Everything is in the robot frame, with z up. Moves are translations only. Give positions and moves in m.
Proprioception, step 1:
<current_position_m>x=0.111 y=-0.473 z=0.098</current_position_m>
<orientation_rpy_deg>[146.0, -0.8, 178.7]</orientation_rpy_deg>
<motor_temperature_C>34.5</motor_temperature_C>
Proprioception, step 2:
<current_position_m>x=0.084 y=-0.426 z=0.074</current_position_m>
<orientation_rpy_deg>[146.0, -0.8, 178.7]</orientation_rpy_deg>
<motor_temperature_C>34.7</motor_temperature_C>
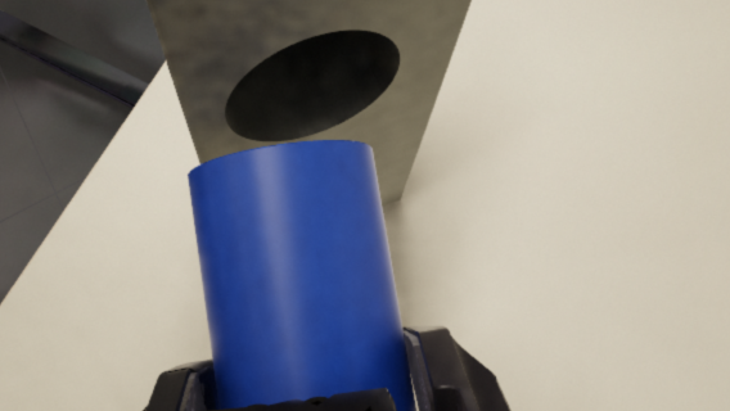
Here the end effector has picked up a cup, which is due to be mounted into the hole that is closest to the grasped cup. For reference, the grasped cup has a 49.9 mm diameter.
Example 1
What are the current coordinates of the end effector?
x=0.084 y=-0.426 z=0.074
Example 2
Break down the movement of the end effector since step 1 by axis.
x=-0.027 y=0.047 z=-0.024
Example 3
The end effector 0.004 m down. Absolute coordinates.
x=0.084 y=-0.426 z=0.070
